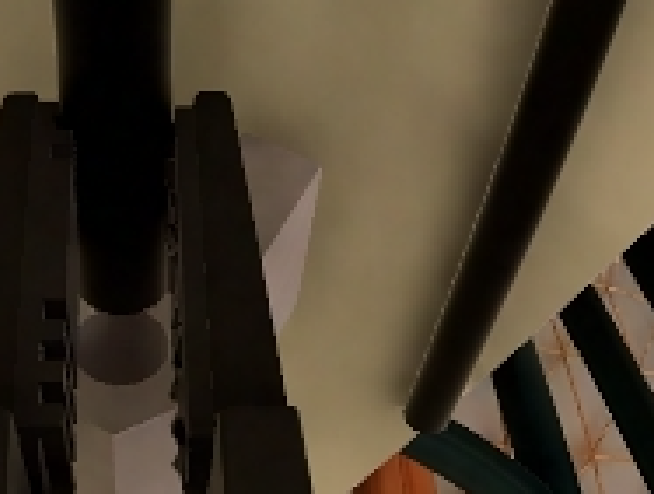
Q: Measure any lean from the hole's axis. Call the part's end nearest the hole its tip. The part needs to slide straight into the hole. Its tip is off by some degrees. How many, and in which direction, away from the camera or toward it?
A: 2 degrees, toward the camera.
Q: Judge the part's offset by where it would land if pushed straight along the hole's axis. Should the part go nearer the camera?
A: No
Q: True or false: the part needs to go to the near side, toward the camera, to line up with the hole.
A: False
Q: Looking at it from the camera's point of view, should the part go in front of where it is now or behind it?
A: behind
